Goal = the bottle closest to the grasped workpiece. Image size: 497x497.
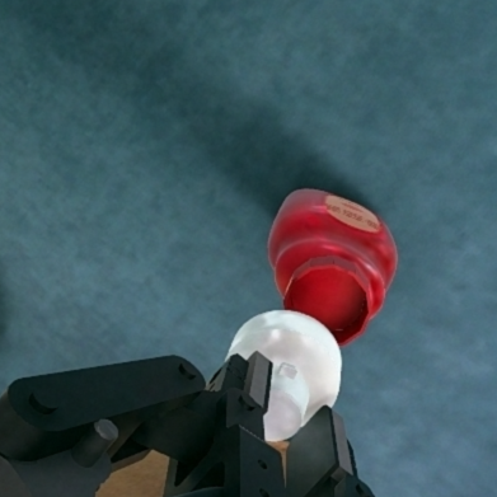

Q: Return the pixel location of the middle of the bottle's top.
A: (327, 307)
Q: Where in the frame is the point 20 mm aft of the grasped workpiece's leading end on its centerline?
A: (278, 390)
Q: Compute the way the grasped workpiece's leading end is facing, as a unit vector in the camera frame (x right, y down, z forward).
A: [0.10, -0.36, 0.93]
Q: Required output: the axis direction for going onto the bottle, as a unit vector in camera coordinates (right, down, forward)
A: [0.06, -0.24, 0.97]
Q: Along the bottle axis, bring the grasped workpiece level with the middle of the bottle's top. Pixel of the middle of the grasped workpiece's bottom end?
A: (290, 336)
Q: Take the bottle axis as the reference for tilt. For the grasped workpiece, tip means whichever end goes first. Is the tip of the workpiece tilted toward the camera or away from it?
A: toward
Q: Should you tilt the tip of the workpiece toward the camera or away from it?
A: away
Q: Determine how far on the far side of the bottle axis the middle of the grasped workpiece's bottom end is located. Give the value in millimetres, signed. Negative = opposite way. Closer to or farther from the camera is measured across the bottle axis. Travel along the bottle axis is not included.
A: 15
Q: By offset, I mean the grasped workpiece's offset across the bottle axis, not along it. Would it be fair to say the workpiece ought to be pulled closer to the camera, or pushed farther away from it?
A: pulled
